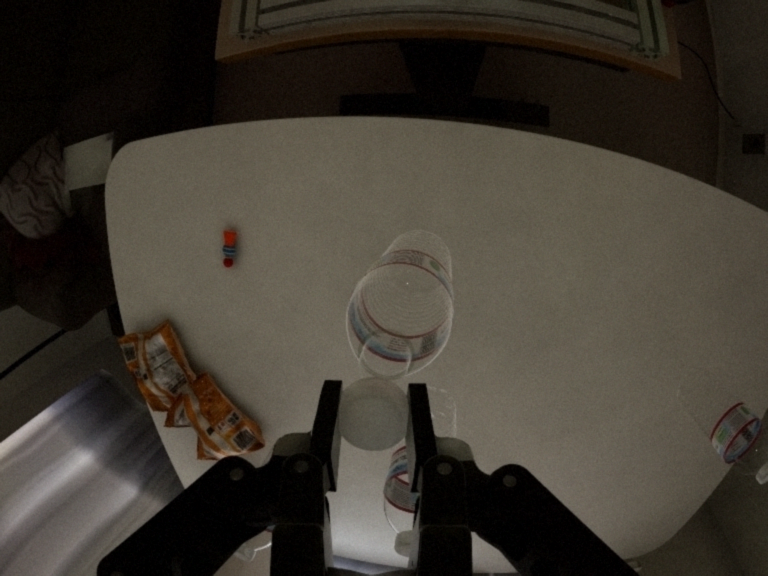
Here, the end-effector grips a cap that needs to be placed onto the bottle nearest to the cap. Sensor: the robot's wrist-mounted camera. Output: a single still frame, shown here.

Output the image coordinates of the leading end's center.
[373, 409]

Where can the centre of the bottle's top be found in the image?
[382, 366]

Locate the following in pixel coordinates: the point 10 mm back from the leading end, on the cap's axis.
[373, 421]

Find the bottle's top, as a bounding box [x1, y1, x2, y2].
[358, 344, 407, 387]

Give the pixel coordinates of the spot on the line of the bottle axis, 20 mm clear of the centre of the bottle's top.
[374, 392]

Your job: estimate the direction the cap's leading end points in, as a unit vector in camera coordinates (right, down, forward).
[-0.03, -0.11, 0.99]

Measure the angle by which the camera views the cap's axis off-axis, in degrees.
27

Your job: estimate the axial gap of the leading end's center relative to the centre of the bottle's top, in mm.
22.9

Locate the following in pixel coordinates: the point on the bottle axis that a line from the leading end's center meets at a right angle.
[372, 397]

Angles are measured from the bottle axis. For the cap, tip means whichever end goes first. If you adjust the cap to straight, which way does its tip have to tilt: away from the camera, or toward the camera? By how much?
Toward the camera, 15 degrees

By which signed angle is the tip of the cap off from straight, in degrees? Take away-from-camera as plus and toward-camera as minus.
+15°

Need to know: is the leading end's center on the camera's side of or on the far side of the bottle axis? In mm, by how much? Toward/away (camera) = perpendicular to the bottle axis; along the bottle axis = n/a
5.8 mm to the far side

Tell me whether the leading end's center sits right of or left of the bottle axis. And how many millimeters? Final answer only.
1.7 mm right

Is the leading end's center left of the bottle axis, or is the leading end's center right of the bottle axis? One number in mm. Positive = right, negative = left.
1.7
